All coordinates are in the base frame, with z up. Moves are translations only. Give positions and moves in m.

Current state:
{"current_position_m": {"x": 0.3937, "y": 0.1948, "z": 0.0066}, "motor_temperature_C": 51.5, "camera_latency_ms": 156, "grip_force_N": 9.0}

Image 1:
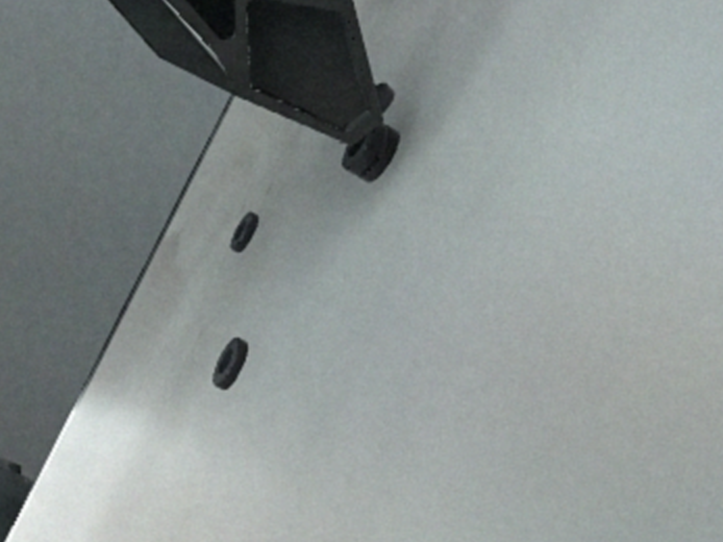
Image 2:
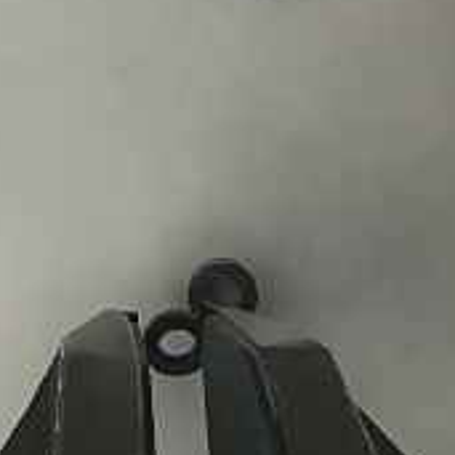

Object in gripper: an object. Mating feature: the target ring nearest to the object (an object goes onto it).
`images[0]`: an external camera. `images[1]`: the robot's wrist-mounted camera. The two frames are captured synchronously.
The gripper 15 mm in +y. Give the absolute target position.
{"x": 0.3937, "y": 0.2098, "z": 0.0066}
